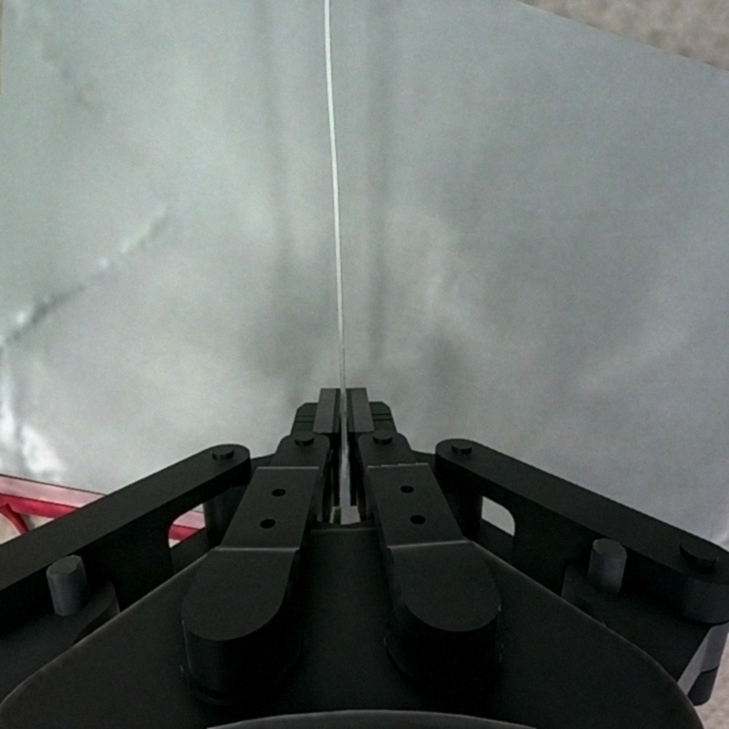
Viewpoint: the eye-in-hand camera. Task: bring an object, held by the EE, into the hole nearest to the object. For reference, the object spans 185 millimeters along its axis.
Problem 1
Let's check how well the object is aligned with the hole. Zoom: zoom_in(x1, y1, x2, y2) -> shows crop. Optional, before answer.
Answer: zoom_in(220, 330, 490, 600)
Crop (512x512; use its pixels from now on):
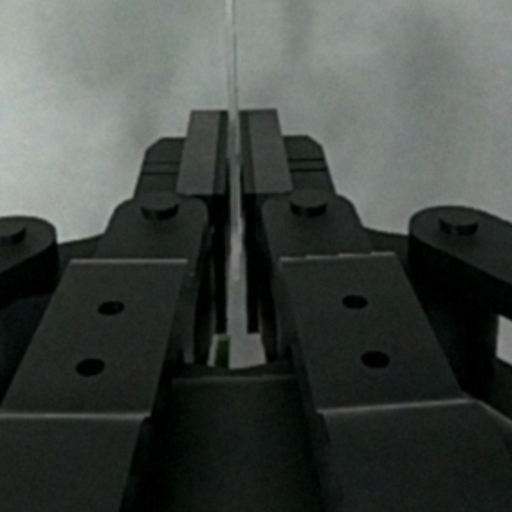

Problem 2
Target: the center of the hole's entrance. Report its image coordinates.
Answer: (221, 362)

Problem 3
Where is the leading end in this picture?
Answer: (236, 276)

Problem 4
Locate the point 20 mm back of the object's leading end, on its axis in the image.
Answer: (233, 179)

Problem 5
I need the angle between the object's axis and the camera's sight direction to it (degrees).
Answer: 57.3°

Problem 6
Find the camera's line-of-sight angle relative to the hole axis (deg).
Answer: 52.6°

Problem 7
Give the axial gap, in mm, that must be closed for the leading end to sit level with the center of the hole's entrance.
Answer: 18.9 mm

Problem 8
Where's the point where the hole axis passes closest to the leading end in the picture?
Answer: (220, 277)

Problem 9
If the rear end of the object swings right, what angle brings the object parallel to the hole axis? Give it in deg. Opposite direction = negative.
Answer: 1.2

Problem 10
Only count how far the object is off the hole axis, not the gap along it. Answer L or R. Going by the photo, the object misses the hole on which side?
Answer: R

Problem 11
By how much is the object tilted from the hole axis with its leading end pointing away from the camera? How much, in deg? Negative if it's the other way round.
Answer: 0.4
